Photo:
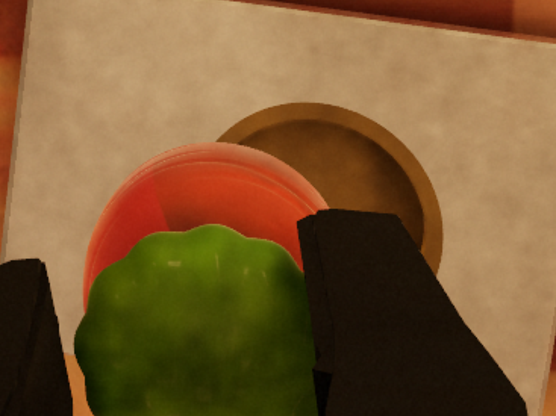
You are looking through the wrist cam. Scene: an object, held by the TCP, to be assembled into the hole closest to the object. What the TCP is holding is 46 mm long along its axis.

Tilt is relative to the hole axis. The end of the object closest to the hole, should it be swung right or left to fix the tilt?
It should be swung right.

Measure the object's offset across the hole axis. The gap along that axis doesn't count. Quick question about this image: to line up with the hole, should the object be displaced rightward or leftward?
It should be displaced rightward.

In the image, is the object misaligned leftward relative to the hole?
Yes

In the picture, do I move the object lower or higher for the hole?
Move it lower in the picture.

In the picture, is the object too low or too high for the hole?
It's too high in the picture.

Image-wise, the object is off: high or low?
High
